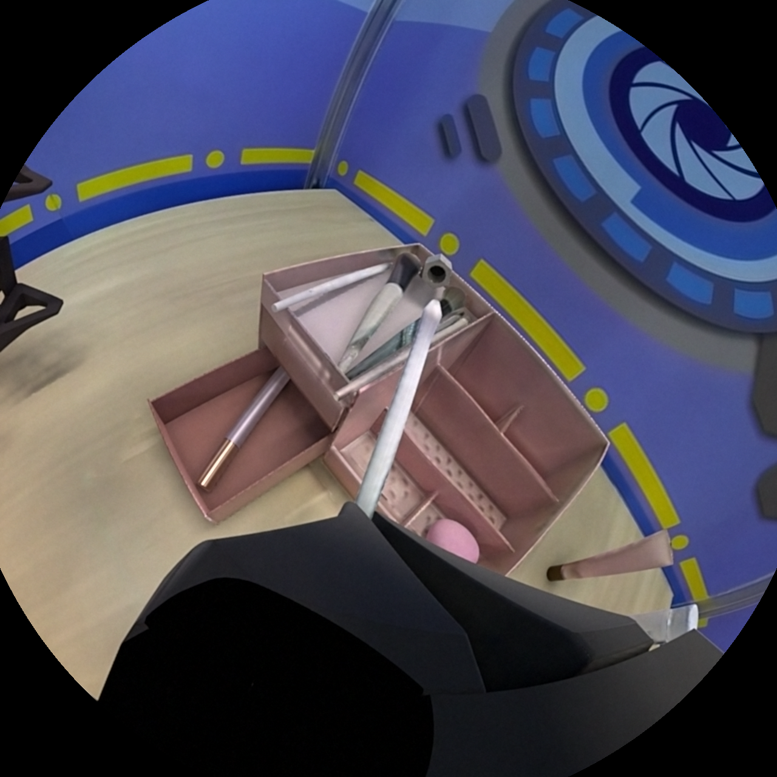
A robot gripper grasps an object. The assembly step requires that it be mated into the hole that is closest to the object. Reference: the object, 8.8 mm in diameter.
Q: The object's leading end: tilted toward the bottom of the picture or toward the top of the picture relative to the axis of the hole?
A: Up
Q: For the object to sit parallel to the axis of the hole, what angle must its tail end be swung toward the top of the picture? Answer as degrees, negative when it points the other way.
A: 26
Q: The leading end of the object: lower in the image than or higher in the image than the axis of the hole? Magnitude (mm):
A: 2.6 mm higher
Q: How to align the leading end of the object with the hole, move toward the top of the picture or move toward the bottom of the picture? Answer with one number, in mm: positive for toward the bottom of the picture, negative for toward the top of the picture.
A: 2.6
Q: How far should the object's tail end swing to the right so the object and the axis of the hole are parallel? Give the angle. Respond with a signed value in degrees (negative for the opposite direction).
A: 9
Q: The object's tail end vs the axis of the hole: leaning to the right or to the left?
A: Left
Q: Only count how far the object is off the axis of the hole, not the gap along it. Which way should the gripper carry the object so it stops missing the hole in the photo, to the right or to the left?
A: It should carry it to the left.
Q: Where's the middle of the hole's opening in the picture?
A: x=436, y=274
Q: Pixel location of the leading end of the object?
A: x=435, y=302
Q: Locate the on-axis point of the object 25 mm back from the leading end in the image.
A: x=422, y=342
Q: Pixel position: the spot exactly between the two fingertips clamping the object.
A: x=356, y=523
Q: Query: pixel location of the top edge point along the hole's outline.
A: x=437, y=265
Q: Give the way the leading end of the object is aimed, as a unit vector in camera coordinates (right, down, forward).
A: [0.31, -0.82, 0.48]
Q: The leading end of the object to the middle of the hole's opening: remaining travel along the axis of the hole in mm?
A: Can't tell exactly from nearly end-on: about 73 to 97 mm. A look from the side would help.
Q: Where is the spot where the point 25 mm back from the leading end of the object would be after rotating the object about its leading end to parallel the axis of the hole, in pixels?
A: x=432, y=319
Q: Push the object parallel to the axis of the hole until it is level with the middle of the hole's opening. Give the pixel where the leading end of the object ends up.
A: x=439, y=271
